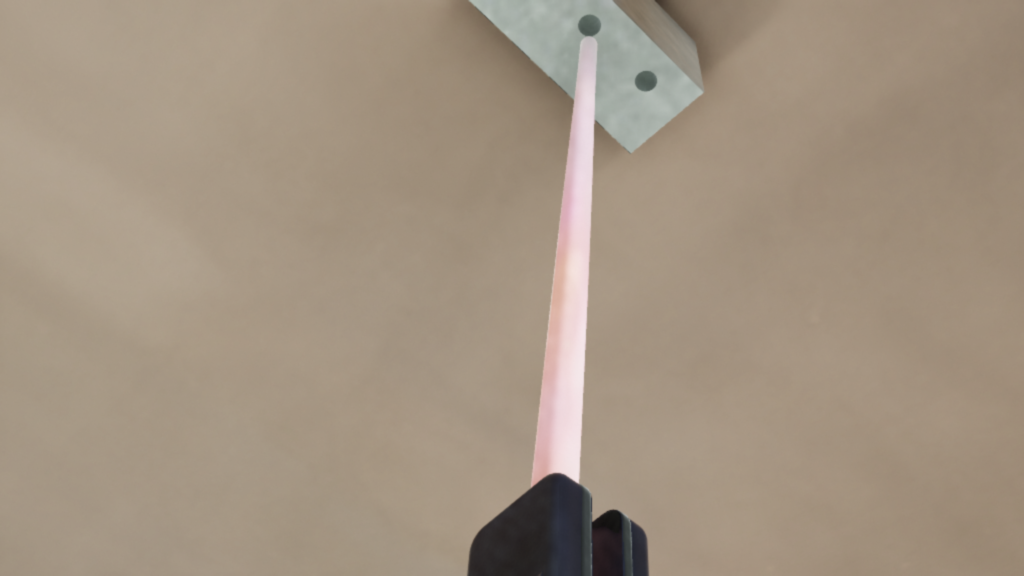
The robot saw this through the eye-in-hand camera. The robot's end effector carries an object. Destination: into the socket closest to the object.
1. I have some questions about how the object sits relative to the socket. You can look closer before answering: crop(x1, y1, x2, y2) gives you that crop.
crop(520, 0, 640, 120)
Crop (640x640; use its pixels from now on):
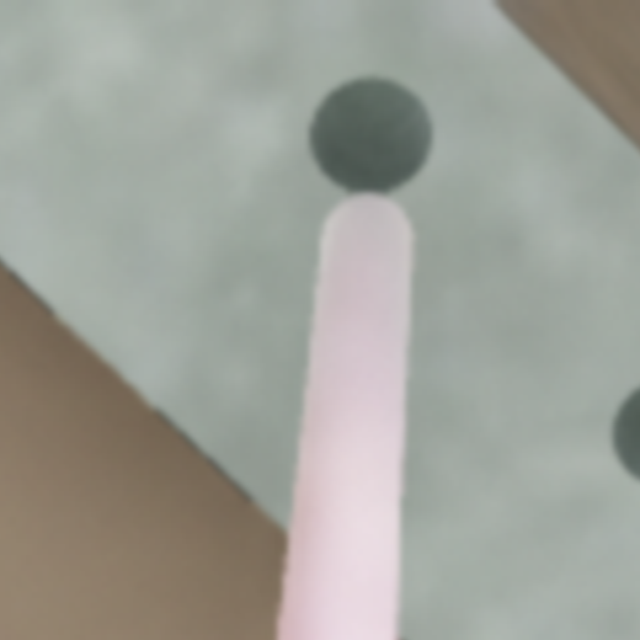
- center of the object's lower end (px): (368, 224)
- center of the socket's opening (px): (370, 136)
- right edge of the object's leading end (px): (411, 224)
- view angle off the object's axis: 24°
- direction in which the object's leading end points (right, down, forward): [0.09, -0.58, 0.81]
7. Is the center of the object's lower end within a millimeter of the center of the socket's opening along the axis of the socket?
no
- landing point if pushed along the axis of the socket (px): (371, 60)
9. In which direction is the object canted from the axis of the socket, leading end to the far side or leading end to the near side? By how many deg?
1° to the near side
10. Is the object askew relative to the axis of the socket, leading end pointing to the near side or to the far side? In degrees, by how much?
1° to the near side
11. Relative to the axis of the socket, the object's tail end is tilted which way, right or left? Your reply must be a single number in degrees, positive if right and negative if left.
-1
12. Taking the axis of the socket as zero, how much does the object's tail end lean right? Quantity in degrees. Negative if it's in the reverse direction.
-1
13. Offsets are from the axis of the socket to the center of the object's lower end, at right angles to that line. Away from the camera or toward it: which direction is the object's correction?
Away from the camera.
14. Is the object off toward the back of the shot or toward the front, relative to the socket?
Toward the front
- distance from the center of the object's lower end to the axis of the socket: 4 mm
